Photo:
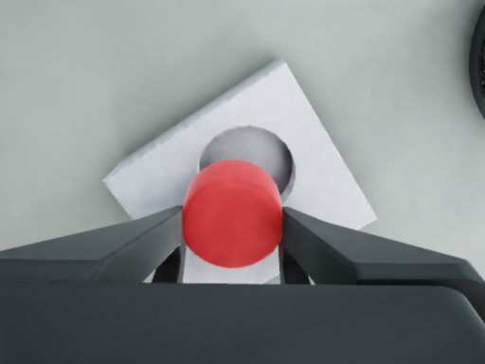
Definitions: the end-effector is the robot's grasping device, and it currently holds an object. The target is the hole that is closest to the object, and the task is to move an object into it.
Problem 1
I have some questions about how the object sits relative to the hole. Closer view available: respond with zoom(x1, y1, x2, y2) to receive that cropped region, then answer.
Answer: zoom(120, 80, 360, 320)
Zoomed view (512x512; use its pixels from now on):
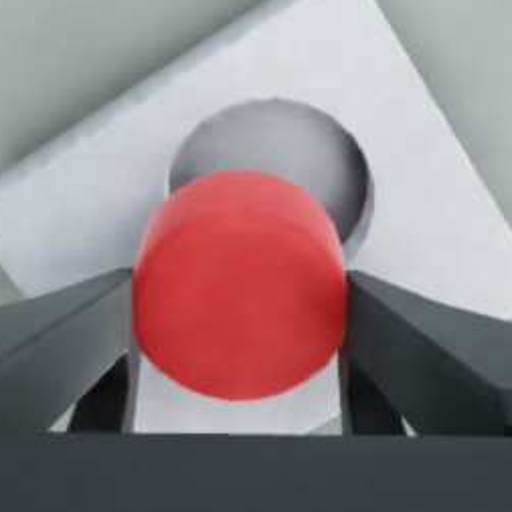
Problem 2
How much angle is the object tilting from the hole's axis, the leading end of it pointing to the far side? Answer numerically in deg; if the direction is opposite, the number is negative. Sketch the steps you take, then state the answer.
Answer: If it were straight, the object would be seen about 20° from end-on
It's seen about 27° from end-on
Its back end leans 27 - 20 = 7° to the far side, so its leading end points to the near side
So: -7
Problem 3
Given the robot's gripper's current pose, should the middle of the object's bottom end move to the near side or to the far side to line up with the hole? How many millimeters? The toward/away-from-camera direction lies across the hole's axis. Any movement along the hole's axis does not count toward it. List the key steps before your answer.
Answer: Leading end at [241, 264], hole at [269, 201]
Gap along the axis ≈ 11.2 mm
Pushed straight in, it lands at [241, 240]
Its miss has a component of 37.9 px to the far side
Scale that way ≈ 5.93 px/mm
Offset = 37.9 / 5.93 = 6.4 mm
So: 6.4 mm to the near side
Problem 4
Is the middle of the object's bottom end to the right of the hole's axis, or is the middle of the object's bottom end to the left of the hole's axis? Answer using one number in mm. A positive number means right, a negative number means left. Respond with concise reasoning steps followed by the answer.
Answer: Leading end at [241, 264], hole at [269, 201]
Gap along the axis ≈ 11.2 mm
Pushed straight in, it lands at [241, 240]
Its miss has a component of 27.7 px left
Scale that way ≈ 6.25 px/mm
Offset = 27.7 / 6.25 = 4.4 mm
So: -4.4
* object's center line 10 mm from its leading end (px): [239, 296]
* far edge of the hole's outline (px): [269, 299]
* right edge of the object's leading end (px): [342, 263]
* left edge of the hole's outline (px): [162, 202]
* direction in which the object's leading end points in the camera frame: [0.00, -0.40, 0.91]
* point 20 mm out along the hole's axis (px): [271, 242]
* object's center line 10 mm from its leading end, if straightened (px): [240, 289]
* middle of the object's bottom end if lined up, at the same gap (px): [270, 223]
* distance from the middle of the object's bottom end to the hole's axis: 7.8 mm
